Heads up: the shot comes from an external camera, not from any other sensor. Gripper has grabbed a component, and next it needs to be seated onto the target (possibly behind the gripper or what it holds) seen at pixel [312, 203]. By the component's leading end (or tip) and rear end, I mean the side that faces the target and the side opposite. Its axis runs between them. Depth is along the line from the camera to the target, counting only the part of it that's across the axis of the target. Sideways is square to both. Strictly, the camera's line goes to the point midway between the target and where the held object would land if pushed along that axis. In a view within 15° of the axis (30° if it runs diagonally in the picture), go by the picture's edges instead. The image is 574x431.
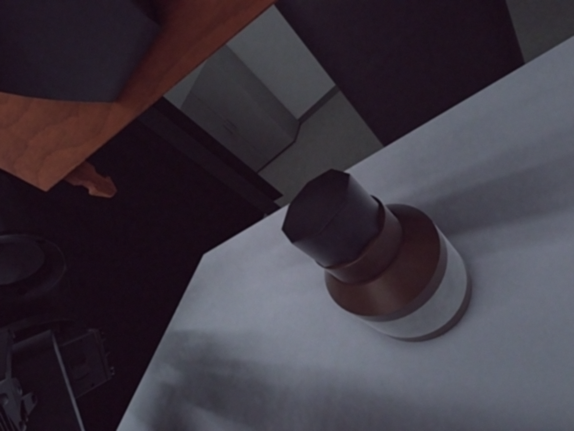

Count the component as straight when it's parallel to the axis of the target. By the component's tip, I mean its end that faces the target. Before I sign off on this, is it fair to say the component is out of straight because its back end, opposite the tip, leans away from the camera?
No
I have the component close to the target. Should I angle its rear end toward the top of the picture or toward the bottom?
Bottom
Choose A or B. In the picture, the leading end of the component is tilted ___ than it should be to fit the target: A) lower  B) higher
A
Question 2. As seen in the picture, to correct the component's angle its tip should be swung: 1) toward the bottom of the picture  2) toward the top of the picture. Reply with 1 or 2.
2
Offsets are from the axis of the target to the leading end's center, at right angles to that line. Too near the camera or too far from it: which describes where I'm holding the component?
Too near the camera.
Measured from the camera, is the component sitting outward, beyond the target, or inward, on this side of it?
Inward
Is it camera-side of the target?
Yes.
